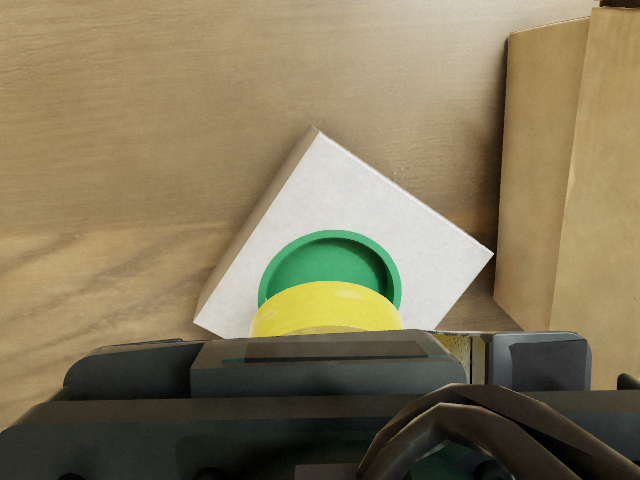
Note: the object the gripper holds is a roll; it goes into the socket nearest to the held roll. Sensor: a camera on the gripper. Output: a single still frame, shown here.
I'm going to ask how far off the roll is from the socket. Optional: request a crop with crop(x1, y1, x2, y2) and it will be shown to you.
crop(180, 150, 490, 460)
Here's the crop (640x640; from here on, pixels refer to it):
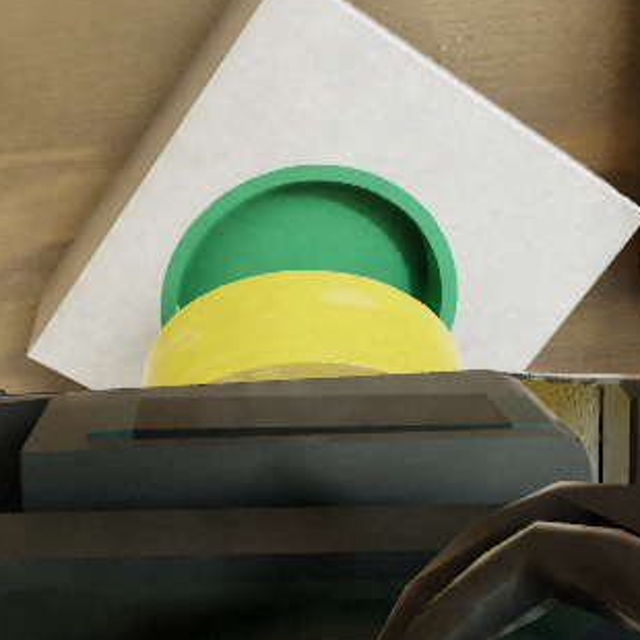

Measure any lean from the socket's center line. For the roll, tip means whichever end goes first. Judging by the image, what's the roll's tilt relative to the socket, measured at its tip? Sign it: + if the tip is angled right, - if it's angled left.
11°

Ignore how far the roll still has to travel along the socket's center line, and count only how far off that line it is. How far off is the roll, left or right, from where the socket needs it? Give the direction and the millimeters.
6 mm left

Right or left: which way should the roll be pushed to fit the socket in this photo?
It should be pushed to the right.

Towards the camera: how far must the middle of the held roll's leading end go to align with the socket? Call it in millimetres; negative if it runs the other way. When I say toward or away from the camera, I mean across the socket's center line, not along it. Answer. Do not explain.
-4

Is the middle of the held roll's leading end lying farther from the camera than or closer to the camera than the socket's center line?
closer

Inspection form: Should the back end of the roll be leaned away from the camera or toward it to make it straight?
The back end should be leaned 18° toward the camera.

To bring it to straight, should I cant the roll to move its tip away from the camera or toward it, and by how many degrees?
Tip away from the camera, 18°

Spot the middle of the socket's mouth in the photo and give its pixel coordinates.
[311, 305]

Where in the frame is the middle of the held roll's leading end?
[303, 381]

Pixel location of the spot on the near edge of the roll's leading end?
[257, 273]

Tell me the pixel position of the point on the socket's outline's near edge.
[275, 185]

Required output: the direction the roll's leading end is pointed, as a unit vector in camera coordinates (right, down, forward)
[-0.02, -0.63, 0.77]

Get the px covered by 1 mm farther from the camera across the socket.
4.3

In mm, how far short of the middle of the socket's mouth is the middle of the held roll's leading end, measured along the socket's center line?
35 mm

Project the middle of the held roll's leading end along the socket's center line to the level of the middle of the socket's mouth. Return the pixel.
[280, 296]
